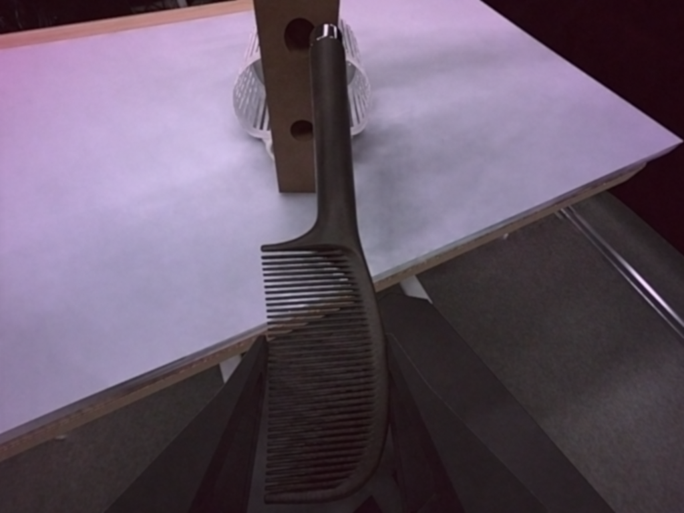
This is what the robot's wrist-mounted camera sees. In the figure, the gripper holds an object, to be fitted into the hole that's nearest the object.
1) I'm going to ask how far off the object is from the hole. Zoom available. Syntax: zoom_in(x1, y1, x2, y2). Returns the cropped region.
zoom_in(250, 0, 450, 200)
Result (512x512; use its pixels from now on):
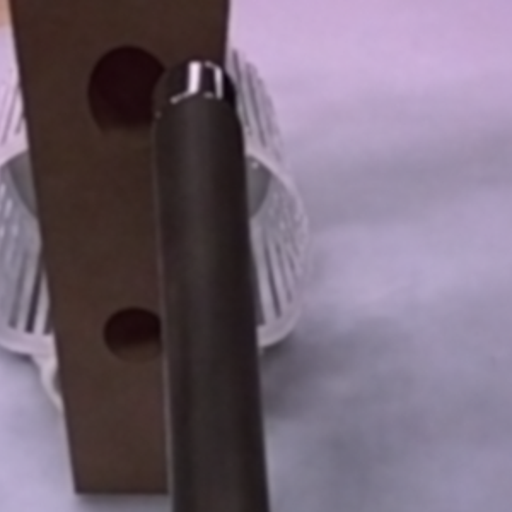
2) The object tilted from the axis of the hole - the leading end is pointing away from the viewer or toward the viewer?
Toward
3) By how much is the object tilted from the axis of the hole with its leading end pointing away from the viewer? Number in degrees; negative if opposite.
-16
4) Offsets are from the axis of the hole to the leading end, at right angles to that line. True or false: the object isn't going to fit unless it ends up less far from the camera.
False
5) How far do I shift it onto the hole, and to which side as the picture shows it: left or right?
13.9 mm to the left
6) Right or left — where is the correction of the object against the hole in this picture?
Left
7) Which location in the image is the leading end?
[196, 100]
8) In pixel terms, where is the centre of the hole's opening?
[132, 99]
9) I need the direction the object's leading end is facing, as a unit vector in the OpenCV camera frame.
[-0.06, -0.98, 0.19]
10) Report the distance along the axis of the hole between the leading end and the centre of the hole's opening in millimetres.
20.3 mm
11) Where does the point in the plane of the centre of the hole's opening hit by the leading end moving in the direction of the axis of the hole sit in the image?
[191, 51]
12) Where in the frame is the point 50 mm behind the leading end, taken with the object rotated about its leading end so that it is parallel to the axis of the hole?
[209, 254]
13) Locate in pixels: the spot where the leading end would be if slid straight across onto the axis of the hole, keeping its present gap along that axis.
[132, 149]
